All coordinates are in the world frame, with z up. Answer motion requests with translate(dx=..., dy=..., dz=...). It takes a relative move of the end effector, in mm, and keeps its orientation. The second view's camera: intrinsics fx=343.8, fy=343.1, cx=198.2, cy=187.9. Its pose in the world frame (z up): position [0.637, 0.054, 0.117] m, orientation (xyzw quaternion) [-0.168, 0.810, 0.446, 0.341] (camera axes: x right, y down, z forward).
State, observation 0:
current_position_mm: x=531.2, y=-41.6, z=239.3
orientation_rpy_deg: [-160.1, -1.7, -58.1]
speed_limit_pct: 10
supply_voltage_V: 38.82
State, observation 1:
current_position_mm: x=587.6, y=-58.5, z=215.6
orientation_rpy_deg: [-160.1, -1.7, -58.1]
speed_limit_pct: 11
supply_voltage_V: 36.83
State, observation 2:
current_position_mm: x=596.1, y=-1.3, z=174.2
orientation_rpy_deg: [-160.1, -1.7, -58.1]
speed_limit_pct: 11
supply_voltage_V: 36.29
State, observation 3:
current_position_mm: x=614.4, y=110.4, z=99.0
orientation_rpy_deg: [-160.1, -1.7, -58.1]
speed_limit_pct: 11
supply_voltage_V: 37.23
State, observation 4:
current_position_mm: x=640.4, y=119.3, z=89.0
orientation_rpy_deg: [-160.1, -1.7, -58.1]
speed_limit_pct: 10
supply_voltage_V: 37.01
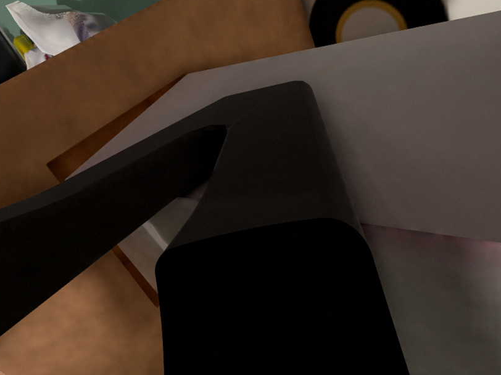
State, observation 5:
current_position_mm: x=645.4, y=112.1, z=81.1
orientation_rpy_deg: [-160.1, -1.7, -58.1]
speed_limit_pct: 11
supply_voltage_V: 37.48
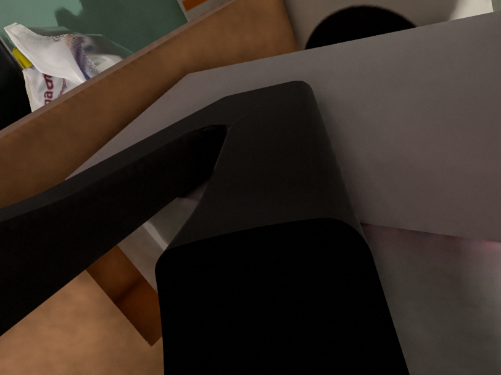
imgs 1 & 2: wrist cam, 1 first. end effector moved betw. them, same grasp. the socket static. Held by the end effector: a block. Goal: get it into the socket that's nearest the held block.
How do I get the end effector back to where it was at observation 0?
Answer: translate(dx=-114.2, dy=-153.7, dz=158.2)

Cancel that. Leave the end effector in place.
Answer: translate(dx=0.0, dy=0.0, dz=0.0)
